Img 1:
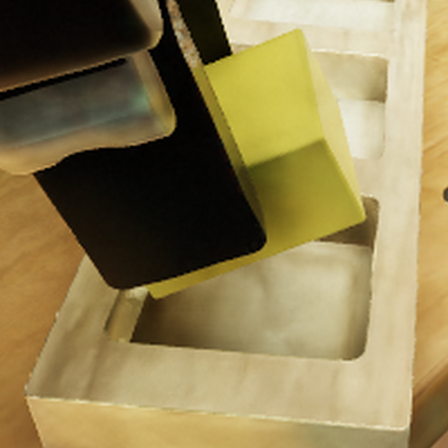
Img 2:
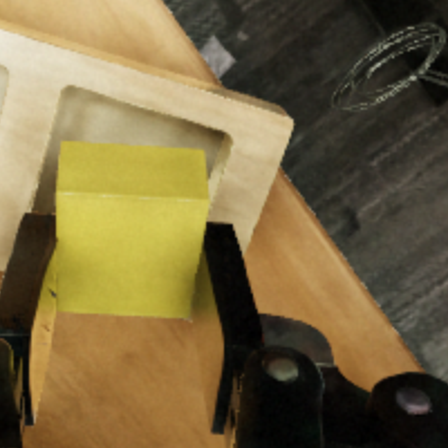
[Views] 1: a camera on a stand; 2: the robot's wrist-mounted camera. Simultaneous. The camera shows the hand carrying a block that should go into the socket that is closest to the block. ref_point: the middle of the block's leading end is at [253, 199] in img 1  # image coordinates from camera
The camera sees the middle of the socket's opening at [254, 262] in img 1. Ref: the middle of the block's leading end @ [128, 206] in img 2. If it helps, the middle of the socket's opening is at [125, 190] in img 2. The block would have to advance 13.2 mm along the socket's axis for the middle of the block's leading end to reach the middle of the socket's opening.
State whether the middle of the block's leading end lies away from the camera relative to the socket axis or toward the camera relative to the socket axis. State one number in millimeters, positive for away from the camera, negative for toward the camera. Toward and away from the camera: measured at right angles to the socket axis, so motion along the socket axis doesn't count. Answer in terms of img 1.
-0.5

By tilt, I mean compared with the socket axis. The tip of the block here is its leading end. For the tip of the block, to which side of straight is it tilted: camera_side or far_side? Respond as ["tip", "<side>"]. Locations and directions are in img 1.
["tip", "far_side"]

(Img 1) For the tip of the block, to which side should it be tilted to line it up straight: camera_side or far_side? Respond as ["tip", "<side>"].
["tip", "camera_side"]

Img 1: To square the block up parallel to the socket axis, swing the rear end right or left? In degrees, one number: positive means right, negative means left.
22.6

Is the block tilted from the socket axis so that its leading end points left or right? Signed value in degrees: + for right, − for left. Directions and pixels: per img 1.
22.6

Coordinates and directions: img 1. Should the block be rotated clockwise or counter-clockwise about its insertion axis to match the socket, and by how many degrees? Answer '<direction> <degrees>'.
clockwise 13.3
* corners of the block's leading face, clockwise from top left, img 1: [156, 180], [340, 108], [368, 222], [155, 301]
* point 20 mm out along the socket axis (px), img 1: [250, 159]
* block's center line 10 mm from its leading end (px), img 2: [127, 239]
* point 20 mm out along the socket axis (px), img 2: [125, 217]
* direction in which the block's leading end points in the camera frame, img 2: [-0.01, -0.66, 0.75]
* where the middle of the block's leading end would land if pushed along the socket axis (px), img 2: [127, 189]
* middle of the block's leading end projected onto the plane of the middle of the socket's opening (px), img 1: [256, 264]

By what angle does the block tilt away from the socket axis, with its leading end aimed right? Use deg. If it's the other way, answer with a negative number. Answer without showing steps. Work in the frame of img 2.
1.3

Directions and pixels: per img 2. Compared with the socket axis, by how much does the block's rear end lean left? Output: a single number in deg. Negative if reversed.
1.3
